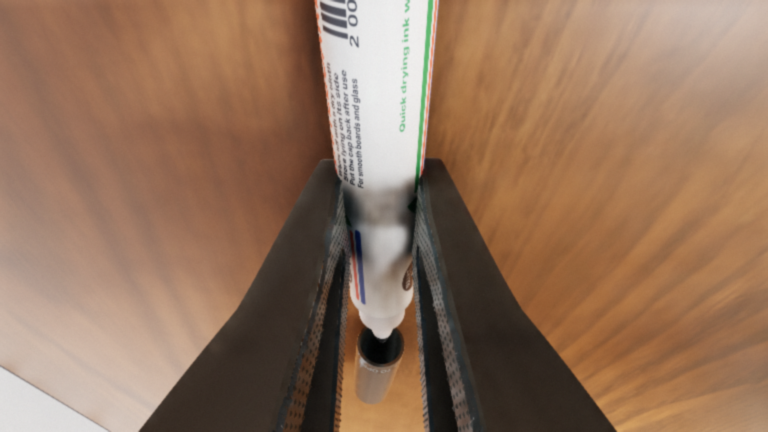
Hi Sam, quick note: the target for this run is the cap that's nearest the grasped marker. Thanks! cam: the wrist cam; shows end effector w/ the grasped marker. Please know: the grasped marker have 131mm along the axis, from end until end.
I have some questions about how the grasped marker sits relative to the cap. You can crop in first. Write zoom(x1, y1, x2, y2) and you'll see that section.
zoom(320, 300, 440, 420)
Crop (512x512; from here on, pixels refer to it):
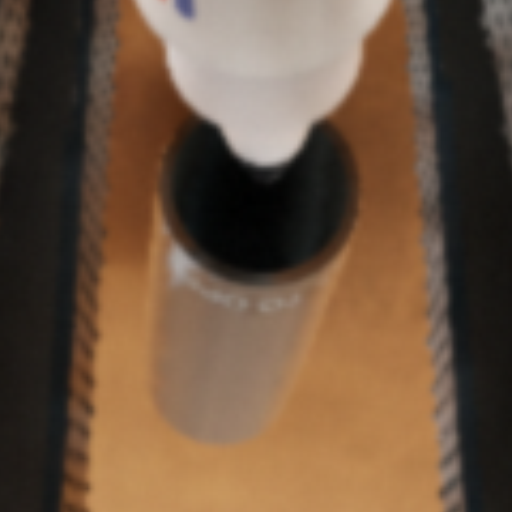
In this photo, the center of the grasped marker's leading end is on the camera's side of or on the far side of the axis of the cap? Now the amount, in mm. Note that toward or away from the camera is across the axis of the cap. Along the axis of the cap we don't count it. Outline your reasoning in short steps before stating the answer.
Leading end at [266, 169], cap at [260, 184]
Gap along the axis ≈ 5.9 mm
Pushed straight in, it lands at [258, 204]
Its miss has a component of 19.8 px towards the camera
Scale that way ≈ 12.74 px/mm
Offset = 19.8 / 12.74 = 1.6 mm
Answer: 1.6 mm to the camera's side
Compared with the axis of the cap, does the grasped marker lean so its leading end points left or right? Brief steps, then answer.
Leading end at [266, 169]
20 mm back along its center line: [264, 23]
If it were straight, that would be at [298, 28]
The difference has a component of 34.6 px left
At about 15.86 px/mm, that's 34.6 / 15.86 = 2.2 mm
Its rear end leans asin(2.2 / 20) = 6° that way, so its leading end points right
Answer: right
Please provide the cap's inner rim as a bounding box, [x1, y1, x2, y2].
[171, 102, 348, 273]
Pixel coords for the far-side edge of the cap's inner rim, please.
[278, 104]
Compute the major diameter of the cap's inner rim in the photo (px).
179
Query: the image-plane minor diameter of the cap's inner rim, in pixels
168
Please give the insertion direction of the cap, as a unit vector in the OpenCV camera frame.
[-0.10, 0.68, 0.73]
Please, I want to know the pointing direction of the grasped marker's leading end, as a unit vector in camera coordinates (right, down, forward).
[0.00, 0.69, 0.72]
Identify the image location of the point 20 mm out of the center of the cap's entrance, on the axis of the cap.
[290, 52]
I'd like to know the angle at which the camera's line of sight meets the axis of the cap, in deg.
25
